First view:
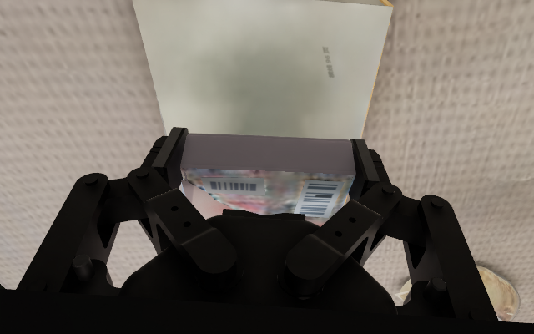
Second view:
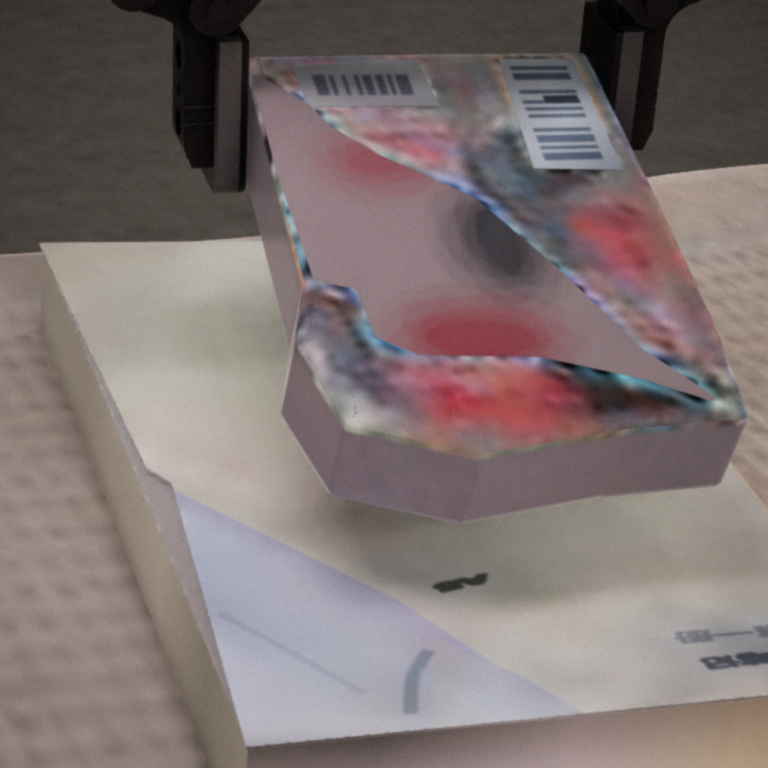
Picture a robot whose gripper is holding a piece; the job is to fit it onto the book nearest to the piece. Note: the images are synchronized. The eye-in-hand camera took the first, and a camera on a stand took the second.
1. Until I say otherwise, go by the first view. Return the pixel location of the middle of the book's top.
(261, 148)
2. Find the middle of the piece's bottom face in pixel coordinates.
(260, 193)
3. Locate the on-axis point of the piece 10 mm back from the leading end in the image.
(260, 207)
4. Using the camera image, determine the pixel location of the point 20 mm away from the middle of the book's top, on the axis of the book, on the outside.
(261, 166)
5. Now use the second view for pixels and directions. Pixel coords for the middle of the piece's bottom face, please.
(454, 311)
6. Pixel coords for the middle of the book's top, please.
(421, 434)
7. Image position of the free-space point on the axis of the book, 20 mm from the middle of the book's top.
(432, 359)
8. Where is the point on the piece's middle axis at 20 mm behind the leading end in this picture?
(472, 244)
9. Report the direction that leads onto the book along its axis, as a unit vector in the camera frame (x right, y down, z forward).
[-0.11, 0.87, 0.49]
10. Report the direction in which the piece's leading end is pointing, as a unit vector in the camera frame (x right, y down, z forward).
[-0.17, 0.69, 0.71]
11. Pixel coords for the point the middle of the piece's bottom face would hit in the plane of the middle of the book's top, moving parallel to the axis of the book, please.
(433, 455)
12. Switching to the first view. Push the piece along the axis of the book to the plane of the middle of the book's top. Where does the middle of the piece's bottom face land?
(261, 158)
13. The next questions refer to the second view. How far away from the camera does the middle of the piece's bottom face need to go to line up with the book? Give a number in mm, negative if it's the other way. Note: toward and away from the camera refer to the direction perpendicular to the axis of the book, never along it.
+8.5
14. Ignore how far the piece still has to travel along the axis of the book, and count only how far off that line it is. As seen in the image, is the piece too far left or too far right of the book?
Too far right
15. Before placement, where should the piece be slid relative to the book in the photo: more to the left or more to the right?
It should be slid more to the left.
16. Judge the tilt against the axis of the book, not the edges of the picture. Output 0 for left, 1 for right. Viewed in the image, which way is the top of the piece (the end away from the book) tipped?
1
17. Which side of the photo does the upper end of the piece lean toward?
The right.
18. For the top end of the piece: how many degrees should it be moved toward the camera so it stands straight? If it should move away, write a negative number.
-15.9°
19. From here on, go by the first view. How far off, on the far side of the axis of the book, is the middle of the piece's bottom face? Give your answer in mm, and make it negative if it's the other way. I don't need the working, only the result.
+9.1
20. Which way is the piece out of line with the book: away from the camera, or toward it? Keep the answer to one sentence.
It is out of line away from the camera.
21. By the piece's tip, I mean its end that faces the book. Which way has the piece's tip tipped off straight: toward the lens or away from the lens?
Toward the lens, by 16.7°.
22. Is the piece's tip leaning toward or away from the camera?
It's leaning toward the camera.
